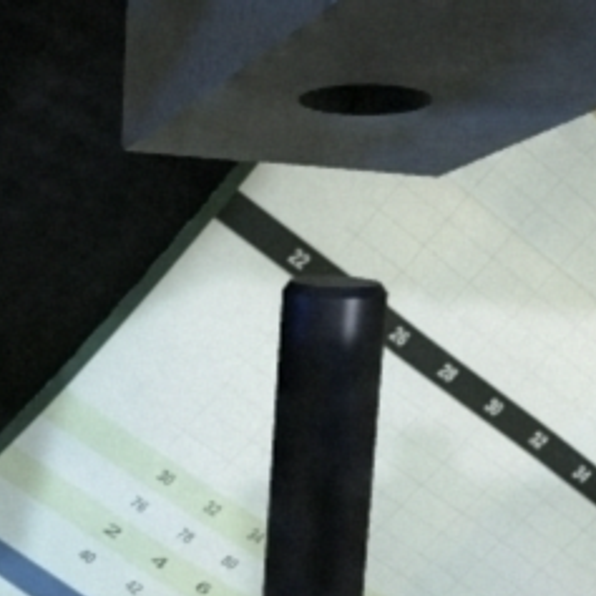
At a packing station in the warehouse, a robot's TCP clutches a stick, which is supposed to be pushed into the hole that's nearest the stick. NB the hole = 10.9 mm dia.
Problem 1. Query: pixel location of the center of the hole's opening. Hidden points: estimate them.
x=365, y=100
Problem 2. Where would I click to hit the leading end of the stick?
x=335, y=281
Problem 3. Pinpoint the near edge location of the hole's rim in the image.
x=366, y=83
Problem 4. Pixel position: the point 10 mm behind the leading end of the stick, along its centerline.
x=326, y=408
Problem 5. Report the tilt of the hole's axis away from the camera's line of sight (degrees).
77
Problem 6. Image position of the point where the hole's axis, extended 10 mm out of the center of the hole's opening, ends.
x=359, y=225
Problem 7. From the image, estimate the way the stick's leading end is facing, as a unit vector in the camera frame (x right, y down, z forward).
[0.02, -0.94, -0.34]
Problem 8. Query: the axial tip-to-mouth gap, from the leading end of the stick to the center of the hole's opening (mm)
15.8
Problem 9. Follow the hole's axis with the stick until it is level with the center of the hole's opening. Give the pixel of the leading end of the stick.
x=345, y=74
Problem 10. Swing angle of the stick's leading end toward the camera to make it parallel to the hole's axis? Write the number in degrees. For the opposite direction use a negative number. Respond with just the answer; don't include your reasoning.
-15
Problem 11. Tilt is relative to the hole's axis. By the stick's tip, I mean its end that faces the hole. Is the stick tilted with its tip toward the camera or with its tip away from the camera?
It's tilted 15° with its tip toward the camera.
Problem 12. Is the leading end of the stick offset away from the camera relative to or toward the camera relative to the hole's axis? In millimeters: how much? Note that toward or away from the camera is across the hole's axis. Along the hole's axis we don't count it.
8.5 mm toward
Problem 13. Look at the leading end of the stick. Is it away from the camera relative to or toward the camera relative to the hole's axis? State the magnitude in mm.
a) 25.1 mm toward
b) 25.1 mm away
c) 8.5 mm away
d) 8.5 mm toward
d
